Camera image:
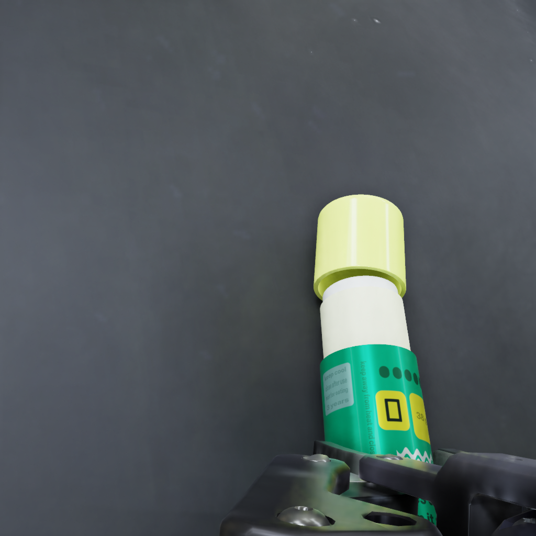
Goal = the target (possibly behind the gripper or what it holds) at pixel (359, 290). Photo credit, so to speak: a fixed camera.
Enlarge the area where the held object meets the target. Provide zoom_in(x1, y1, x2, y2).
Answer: zoom_in(220, 210, 530, 520)
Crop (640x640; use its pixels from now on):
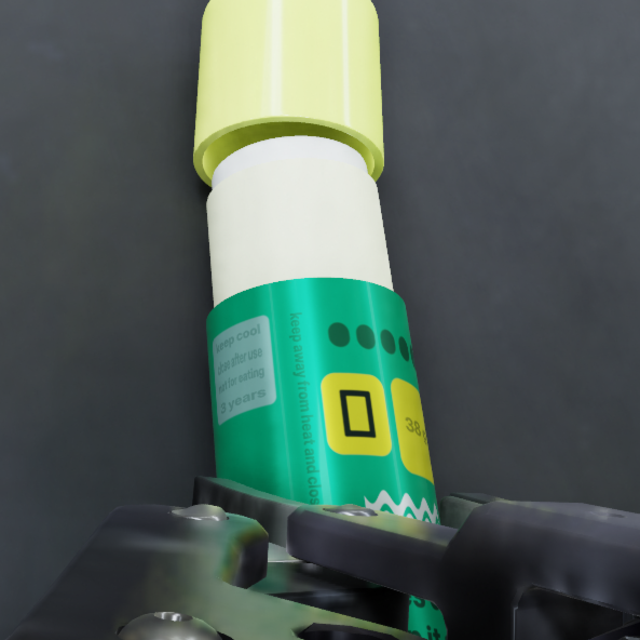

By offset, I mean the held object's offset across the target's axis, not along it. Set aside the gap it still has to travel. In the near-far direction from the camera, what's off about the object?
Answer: It's too near the camera.

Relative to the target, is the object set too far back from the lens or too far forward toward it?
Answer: Too far forward toward the lens, 0.9 mm.

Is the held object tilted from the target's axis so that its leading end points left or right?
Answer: left

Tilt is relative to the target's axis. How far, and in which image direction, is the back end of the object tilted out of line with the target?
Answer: 6° to the right

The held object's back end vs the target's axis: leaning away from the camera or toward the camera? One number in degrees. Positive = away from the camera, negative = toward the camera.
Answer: 0
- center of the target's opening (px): [287, 165]
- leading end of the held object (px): [288, 173]
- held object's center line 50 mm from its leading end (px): [324, 485]
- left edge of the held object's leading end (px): [211, 179]
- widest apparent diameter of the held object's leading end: 155 px
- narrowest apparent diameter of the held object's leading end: 74 px
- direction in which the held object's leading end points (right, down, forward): [-0.02, -0.85, 0.53]
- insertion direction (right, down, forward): [0.09, -0.86, 0.51]
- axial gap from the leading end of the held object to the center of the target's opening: 2.0 mm
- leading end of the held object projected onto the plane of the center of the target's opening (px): [288, 162]
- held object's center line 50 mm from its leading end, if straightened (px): [284, 485]
